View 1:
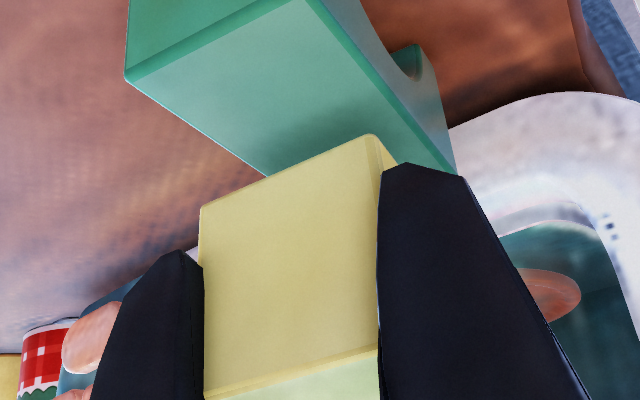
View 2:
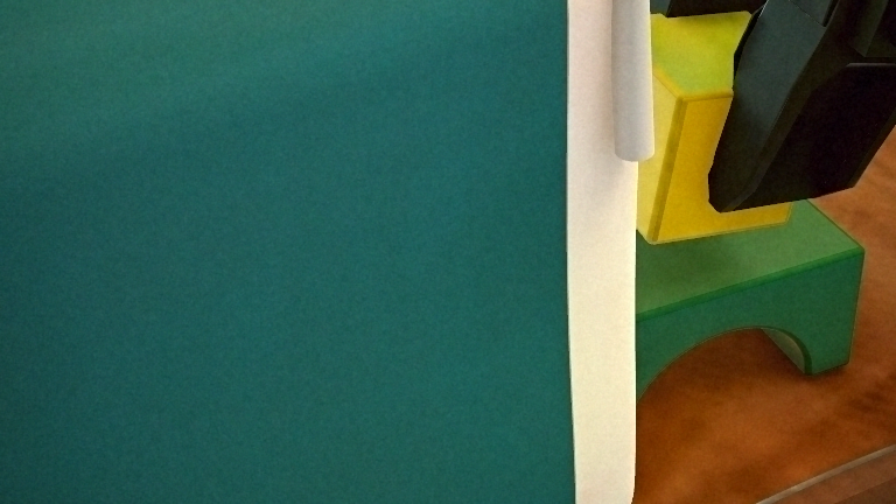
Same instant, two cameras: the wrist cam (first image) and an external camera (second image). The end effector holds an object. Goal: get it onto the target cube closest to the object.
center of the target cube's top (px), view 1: (321, 140)
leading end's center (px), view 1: (328, 215)
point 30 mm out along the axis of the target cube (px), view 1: (341, 315)
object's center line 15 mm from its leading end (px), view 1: (337, 300)
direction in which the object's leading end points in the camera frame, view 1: [-0.08, -0.81, 0.59]
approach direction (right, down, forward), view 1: [-0.09, -0.89, 0.45]
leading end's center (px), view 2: (681, 191)
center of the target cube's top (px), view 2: (688, 248)
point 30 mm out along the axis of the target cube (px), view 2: (694, 113)
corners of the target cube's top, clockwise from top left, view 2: (513, 249), (782, 173), (869, 248), (578, 336)
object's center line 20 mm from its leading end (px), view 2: (702, 98)
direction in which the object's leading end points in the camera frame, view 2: [-0.08, 0.80, 0.59]
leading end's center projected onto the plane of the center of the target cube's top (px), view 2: (679, 248)
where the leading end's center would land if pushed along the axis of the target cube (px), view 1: (320, 146)

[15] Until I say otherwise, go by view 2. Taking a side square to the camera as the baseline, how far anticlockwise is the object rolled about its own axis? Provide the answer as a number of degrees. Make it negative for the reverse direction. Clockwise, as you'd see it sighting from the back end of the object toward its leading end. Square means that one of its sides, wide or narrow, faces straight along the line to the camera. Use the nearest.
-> 35

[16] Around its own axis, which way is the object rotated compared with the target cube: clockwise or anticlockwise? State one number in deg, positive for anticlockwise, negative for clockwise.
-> -1

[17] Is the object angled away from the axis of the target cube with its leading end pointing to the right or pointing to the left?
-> left

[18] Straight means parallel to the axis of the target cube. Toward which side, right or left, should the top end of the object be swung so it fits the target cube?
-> left

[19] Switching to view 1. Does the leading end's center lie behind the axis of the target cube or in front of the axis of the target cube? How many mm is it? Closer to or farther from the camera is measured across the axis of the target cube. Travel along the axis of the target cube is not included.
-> 1.8 mm behind

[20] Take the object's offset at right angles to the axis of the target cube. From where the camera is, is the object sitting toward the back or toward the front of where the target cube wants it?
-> back
